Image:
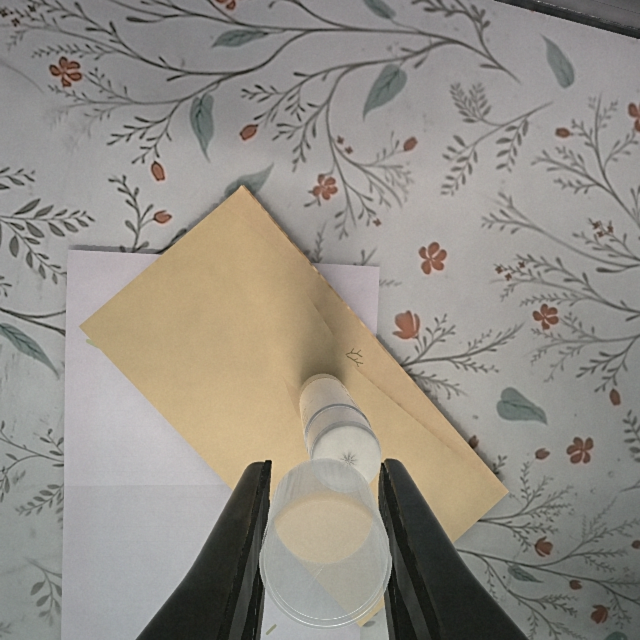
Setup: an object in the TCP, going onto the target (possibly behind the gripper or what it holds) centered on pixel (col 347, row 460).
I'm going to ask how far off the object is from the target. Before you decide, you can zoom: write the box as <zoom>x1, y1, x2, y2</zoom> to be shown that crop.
<zoom>250, 400, 490, 640</zoom>
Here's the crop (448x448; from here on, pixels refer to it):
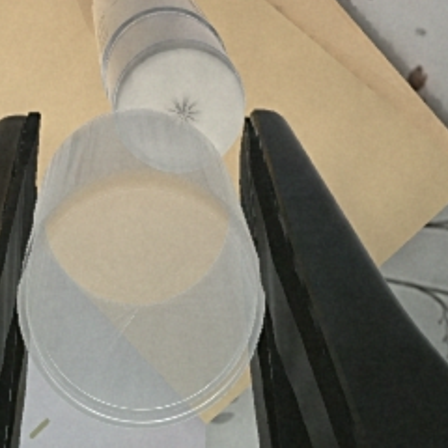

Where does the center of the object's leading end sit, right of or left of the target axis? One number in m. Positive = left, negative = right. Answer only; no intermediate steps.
0.010

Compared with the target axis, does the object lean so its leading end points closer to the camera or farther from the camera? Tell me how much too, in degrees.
Farther, 7°

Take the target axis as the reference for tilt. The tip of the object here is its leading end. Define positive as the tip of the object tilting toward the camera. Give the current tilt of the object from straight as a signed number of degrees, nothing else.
-7

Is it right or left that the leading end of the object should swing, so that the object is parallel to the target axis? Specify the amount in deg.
Left, 2°

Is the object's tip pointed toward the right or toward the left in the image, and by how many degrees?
Toward the right, 2°

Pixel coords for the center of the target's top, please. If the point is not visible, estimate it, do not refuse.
[182, 113]

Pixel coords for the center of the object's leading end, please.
[136, 208]

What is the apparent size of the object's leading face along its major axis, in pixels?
202 px

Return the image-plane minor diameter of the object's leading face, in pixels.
196 px

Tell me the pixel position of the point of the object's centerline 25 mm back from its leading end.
[141, 302]

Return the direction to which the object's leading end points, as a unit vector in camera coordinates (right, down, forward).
[-0.01, 0.06, 1.00]

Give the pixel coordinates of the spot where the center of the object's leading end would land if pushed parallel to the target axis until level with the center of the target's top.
[121, 122]

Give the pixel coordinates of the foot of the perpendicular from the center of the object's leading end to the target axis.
[215, 196]
